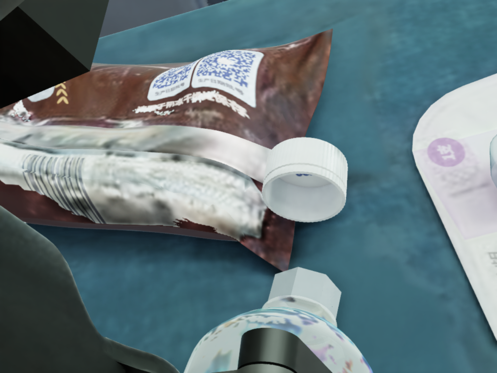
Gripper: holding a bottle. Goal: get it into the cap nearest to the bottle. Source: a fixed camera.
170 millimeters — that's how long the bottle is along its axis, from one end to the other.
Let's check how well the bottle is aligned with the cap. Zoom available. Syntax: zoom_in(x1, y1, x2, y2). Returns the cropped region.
zoom_in(190, 80, 460, 350)
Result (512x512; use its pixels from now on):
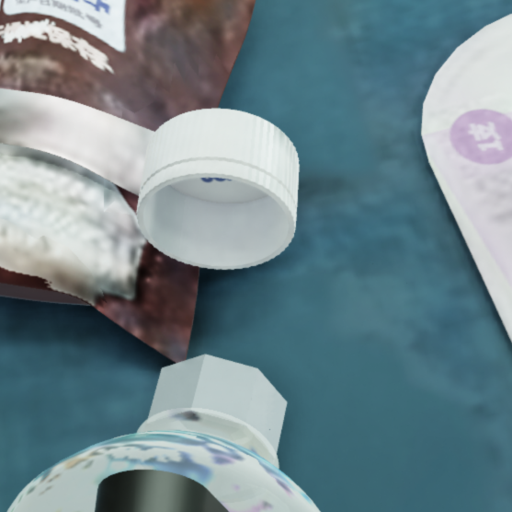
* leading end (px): (219, 401)
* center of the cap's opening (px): (215, 222)
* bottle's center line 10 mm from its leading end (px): (209, 444)
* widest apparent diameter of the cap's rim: 145 px
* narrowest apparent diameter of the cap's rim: 88 px
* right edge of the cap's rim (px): (288, 230)
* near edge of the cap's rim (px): (219, 177)
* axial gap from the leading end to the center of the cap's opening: 35.6 mm
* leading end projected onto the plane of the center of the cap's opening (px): (235, 243)
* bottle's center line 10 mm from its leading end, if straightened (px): (214, 449)
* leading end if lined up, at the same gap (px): (197, 381)
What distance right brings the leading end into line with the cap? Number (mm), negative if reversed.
-4.2
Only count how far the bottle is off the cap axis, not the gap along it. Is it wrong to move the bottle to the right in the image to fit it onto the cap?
Yes
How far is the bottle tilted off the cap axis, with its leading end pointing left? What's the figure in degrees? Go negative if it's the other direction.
-6.2
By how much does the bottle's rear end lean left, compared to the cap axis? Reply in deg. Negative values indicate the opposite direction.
6.2
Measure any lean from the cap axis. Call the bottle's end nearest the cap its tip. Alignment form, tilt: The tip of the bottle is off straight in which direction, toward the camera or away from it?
The tip is off straight by 7.9° away from the camera.
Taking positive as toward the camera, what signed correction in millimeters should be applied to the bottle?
+5.8 mm
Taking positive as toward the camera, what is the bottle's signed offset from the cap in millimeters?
-5.8 mm
